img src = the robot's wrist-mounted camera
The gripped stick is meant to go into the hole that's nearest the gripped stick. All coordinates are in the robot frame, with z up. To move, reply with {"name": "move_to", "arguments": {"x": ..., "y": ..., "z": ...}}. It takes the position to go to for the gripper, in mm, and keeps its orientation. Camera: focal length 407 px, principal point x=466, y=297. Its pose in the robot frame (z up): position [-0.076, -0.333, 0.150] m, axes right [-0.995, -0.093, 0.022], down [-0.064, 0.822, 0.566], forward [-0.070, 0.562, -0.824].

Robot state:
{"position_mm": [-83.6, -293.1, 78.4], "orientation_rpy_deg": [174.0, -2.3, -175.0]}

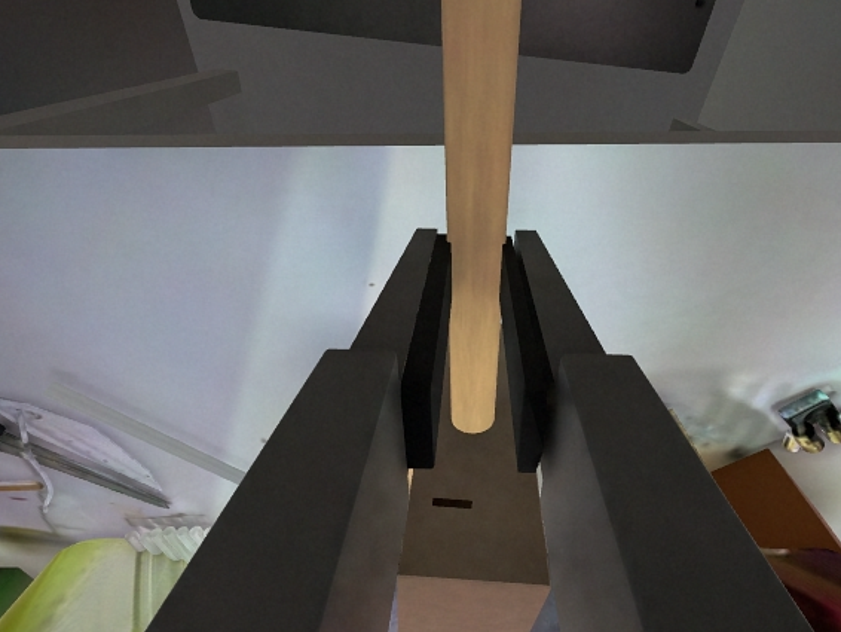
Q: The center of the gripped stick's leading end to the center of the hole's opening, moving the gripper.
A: {"name": "move_to", "arguments": {"x": -80.3, "y": -267.0, "z": 83.3}}
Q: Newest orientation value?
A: [174.0, -2.3, -175.0]
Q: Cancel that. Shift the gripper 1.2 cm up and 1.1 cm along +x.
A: {"name": "move_to", "arguments": {"x": -72.6, "y": -293.1, "z": 90.4}}
